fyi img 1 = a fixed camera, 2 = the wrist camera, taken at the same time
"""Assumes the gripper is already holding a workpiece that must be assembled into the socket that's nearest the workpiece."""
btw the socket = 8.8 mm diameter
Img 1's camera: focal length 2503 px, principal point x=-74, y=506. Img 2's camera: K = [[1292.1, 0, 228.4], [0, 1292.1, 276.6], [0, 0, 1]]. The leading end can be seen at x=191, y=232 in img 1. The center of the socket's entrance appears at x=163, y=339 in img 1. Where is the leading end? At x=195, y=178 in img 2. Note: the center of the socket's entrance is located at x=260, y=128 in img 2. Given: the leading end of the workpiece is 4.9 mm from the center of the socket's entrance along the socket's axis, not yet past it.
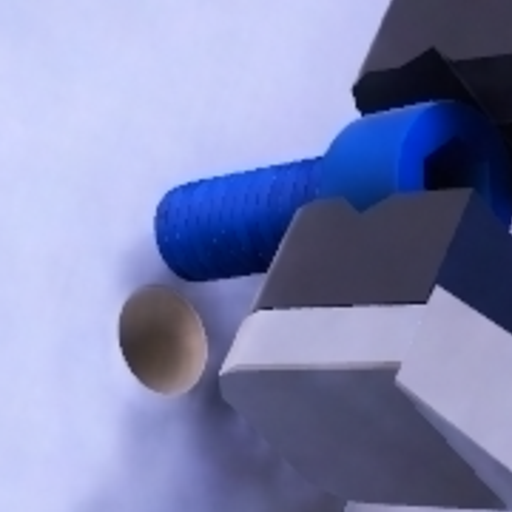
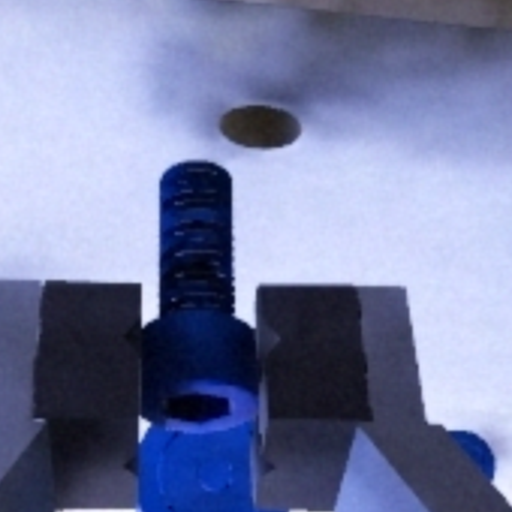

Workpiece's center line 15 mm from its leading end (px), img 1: x=327, y=209
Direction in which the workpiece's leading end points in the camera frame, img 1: [-0.59, 0.03, 0.81]
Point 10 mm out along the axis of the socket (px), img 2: x=252, y=209
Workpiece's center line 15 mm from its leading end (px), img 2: x=196, y=295
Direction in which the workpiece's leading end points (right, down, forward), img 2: [-0.02, -0.86, 0.52]
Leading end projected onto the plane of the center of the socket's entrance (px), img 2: x=199, y=140
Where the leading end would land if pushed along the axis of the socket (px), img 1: x=153, y=248
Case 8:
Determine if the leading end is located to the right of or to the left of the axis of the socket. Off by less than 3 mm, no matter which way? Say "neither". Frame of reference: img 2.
Left
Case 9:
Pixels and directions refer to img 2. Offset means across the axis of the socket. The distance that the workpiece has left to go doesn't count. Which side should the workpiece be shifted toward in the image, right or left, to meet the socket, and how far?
Right, 6.5 mm
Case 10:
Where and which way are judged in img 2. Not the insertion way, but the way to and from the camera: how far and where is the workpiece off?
3.9 mm too far from the camera
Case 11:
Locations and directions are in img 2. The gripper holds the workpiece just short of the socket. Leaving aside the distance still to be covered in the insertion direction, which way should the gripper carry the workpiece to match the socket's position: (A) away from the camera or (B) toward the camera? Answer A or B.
B
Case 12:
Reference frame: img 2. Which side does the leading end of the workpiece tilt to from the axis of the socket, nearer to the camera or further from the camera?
Further
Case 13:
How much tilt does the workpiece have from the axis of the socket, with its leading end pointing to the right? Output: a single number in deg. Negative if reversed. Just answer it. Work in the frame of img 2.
-6
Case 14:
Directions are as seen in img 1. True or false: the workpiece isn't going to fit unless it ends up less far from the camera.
True
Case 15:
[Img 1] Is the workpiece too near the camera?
No
